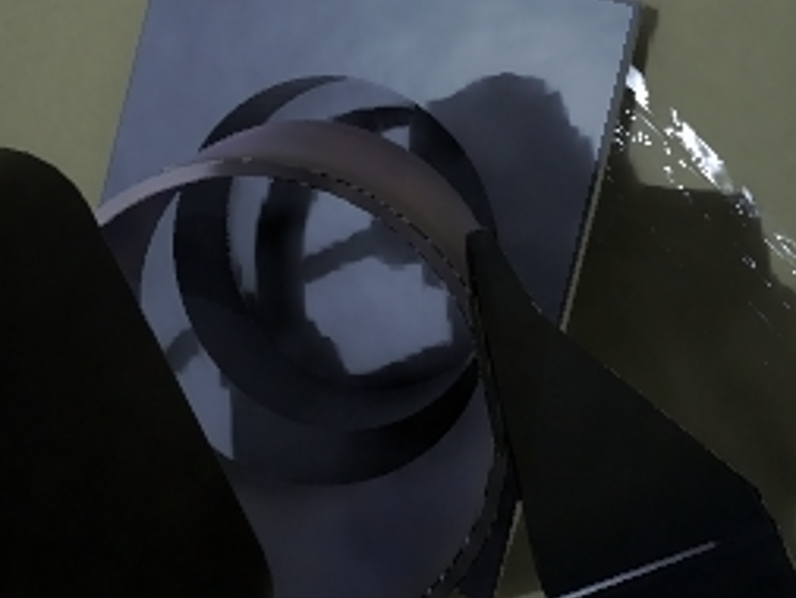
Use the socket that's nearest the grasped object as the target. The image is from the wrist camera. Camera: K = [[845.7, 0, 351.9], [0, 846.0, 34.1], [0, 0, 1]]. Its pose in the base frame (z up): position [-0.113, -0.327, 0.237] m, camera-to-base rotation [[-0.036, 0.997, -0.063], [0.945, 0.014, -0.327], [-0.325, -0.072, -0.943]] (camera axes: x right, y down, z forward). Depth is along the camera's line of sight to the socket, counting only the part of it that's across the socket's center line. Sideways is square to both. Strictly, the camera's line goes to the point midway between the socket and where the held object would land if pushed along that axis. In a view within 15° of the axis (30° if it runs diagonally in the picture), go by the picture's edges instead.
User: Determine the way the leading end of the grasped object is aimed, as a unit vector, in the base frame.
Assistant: [-0.10, -0.18, -0.98]
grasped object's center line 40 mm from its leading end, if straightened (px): [222, 364]
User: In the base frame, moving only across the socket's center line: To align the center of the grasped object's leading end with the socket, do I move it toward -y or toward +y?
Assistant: -y
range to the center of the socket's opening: 20.7 cm
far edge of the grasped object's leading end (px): [156, 397]
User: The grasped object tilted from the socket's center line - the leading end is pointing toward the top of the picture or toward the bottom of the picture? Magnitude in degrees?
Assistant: up, 10 degrees
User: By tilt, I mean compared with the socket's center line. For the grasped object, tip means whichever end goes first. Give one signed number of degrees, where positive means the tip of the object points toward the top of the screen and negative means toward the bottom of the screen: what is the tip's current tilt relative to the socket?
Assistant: 10
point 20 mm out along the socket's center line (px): [292, 265]
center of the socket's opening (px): [325, 249]
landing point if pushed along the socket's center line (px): [338, 291]
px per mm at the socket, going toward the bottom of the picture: 4.3
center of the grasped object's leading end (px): [310, 309]
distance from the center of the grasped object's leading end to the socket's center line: 10.1 mm
